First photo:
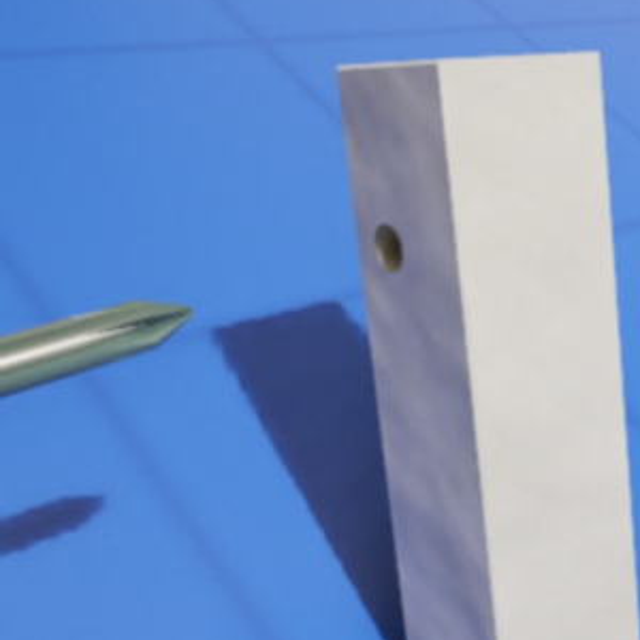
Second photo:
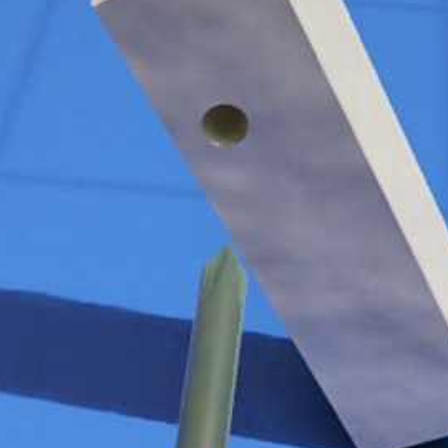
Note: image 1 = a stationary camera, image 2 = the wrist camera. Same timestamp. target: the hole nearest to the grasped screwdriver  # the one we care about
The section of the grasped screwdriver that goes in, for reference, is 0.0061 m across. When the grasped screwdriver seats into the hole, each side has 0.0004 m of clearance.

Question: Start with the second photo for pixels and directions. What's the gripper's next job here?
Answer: Swing the grasped screwdriver's rear end 6.4 degrees nearer to the camera, pivoting on its leading end. Shift the grasped screwdriver 3.2 mm to the left and 0.6 mm nearer to the camera. Then push it straight in.
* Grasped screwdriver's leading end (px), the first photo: (190, 310)
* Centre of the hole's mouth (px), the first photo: (388, 248)
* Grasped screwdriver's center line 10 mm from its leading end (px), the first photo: (98, 338)
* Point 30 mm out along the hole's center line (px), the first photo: (161, 293)
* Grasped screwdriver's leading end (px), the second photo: (228, 248)
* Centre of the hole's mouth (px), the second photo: (224, 125)
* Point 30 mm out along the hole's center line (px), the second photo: (203, 250)
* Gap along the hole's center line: 28.0 mm
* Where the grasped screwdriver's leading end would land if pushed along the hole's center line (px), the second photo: (245, 132)
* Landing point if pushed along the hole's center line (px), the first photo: (399, 266)
